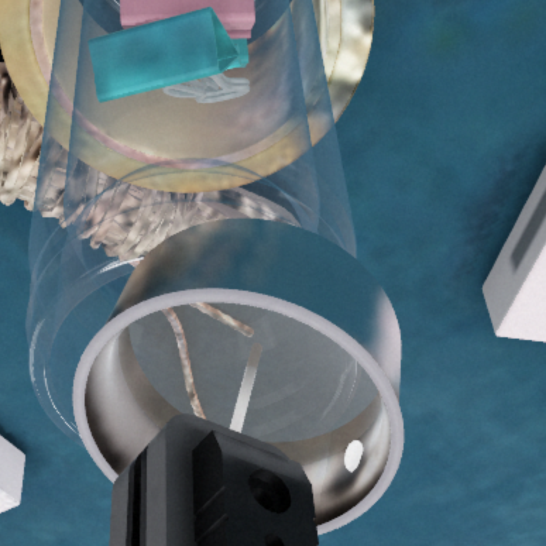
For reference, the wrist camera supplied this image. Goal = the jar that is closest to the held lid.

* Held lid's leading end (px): (257,344)
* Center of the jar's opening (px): (197,378)
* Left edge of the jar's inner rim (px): (49,386)
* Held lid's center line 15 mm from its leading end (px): (242,403)
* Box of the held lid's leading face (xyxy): [119, 217, 401, 448]
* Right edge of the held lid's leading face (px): (401,356)
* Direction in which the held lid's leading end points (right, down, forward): [0.17, -0.70, 0.69]
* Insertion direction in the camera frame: [-0.05, -0.79, 0.61]
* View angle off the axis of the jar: 47°
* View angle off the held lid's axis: 39°
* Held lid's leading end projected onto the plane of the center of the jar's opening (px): (254,311)

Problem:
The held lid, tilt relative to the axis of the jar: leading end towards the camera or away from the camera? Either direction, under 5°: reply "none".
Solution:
Away

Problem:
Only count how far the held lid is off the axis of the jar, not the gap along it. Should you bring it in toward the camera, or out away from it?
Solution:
Out away from it

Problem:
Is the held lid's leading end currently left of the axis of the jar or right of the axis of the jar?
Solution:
Right

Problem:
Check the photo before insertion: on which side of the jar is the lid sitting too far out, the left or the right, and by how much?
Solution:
The right, 11 mm
